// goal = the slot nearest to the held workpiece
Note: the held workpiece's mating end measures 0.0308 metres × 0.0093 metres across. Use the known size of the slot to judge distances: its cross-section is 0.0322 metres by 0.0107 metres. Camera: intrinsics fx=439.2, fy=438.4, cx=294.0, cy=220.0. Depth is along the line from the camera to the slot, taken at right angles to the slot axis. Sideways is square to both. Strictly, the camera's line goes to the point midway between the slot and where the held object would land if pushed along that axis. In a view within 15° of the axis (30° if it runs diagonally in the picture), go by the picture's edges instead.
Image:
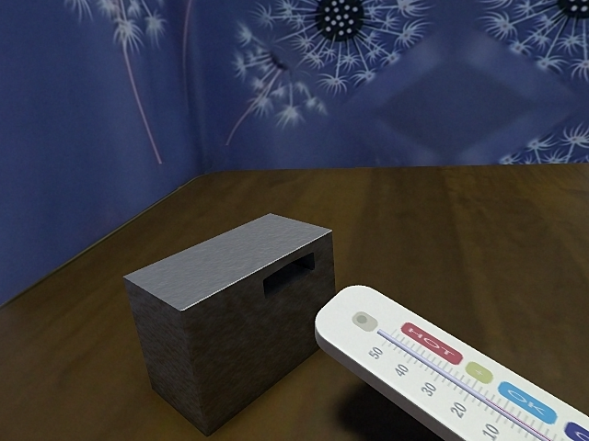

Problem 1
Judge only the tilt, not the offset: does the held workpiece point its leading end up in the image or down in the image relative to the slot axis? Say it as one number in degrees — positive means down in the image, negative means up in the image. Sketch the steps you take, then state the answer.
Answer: Leading end at (330, 306)
50 mm back along its center line: (449, 385)
If it were straight, that would be at (454, 358)
The difference has a component of 28.2 px down in the image
At about 3.18 px/mm, that's 28.2 / 3.18 = 8.9 mm
Its back end leans asin(8.9 / 50) = 10° that way, so its leading end points up in the image
Answer: -10
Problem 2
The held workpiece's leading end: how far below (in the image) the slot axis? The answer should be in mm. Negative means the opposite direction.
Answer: 6.3
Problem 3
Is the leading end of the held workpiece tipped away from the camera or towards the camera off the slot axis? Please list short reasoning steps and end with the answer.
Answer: If it were straight, the held workpiece would be seen about 56° from end-on
It's seen about 67° from end-on
Its back end leans 67 - 56 = 11° away from the camera, so its leading end points towards the camera
Answer: Towards
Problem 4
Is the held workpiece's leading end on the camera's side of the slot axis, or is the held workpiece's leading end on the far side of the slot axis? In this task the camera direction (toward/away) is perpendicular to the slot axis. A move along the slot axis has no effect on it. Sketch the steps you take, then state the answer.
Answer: Leading end at (330, 306), slot at (290, 273)
Gap along the axis ≈ 28.8 mm
Pushed straight in, it lands at (278, 284)
Its miss has a component of 7.3 px towards the camera
Scale that way ≈ 1.48 px/mm
Offset = 7.3 / 1.48 = 4.9 mm
Answer: Camera's side
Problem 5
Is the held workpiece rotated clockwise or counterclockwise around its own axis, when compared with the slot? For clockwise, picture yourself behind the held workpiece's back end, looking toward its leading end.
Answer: Counterclockwise
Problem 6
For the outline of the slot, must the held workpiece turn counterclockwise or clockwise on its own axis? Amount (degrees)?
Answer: 11 deg clockwise
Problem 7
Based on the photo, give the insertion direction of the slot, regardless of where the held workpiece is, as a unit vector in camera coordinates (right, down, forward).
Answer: [-0.72, -0.19, 0.66]
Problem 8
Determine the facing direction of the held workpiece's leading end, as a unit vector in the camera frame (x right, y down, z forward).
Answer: [-0.74, -0.41, 0.54]
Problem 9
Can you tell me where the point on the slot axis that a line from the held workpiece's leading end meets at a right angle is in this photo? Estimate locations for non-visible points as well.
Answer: (342, 293)
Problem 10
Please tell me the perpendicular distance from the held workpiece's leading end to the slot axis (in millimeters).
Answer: 8.0
